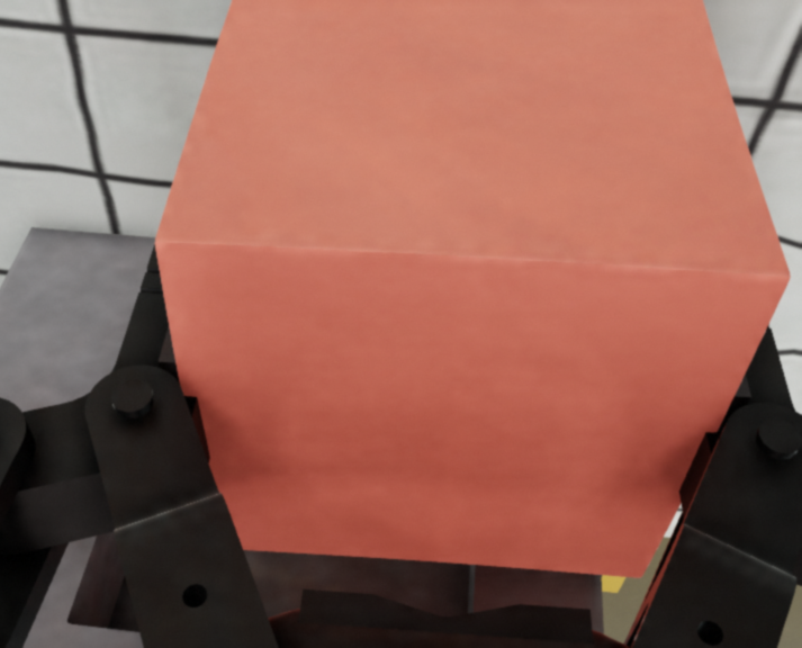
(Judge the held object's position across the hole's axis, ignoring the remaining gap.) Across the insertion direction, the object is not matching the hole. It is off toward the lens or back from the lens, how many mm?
Back from the lens, 2.9 mm.
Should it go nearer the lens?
Yes
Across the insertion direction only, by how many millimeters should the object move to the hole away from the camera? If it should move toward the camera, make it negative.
-2.9 mm
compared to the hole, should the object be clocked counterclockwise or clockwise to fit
clockwise
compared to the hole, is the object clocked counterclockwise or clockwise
counterclockwise
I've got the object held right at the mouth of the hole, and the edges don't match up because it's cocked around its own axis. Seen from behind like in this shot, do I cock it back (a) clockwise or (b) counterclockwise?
a
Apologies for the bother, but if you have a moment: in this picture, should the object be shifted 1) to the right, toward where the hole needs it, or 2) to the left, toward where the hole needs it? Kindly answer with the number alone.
2
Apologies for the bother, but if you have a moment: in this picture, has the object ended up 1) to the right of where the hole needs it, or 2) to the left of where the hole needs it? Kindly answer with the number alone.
1
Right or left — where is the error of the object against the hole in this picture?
Right
